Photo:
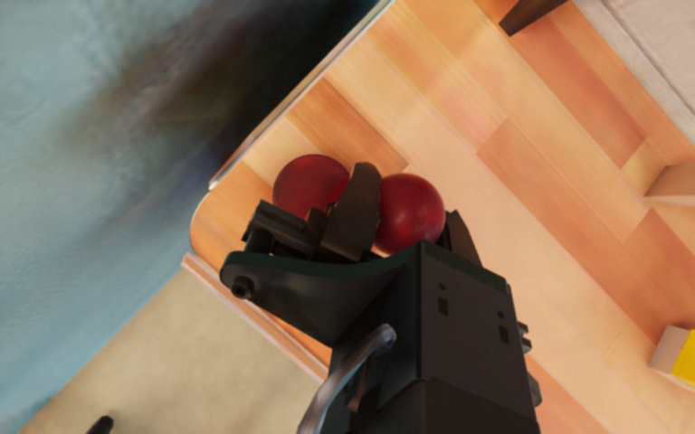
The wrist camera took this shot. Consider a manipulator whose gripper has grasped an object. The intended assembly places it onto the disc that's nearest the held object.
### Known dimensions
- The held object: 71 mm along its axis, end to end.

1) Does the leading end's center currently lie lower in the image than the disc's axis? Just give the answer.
yes
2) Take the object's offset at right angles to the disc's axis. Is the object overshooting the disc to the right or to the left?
right
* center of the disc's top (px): (315, 196)
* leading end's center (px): (363, 213)
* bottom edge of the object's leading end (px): (363, 254)
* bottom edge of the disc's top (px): (315, 239)
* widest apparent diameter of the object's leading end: 81 px
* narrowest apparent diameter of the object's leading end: 78 px
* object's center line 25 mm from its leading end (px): (378, 214)
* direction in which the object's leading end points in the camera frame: [-0.23, -0.02, 0.97]
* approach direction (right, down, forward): [-0.23, -0.02, 0.97]
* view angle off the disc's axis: 10°
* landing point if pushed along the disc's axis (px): (362, 213)
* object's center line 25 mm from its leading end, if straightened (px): (378, 214)
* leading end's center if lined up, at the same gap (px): (316, 196)
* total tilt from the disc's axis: 0°
